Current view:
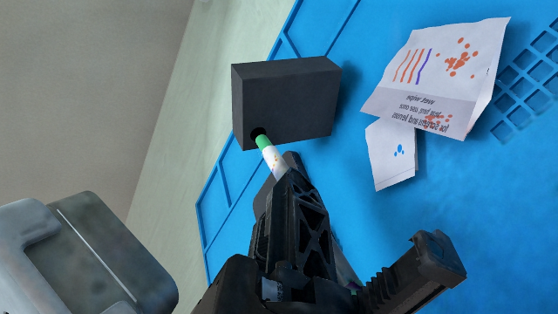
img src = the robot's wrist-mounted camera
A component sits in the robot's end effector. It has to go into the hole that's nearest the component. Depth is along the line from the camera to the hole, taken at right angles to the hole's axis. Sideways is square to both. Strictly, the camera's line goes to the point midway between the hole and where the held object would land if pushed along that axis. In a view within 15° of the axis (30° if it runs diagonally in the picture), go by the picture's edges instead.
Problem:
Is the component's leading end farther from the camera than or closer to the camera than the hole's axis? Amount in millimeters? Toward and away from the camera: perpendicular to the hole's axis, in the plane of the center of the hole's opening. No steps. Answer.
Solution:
3.6 mm closer
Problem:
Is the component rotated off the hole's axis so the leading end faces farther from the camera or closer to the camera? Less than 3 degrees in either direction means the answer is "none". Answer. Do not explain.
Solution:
closer
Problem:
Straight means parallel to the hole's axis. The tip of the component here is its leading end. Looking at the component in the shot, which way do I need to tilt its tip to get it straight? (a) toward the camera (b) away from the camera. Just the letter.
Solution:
b
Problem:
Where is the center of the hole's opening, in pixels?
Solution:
[258, 134]
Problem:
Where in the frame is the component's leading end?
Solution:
[260, 138]
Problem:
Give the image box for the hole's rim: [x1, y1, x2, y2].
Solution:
[250, 127, 266, 141]
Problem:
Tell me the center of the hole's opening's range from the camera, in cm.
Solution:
21.6 cm
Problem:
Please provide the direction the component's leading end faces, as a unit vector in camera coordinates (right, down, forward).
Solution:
[-0.42, -0.67, 0.61]
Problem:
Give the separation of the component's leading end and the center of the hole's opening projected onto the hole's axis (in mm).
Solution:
9.1
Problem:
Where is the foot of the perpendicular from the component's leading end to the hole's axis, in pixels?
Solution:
[263, 142]
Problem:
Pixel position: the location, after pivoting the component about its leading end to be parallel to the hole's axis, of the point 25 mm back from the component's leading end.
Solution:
[275, 162]
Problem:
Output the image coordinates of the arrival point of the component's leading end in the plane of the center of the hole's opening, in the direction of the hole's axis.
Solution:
[255, 130]
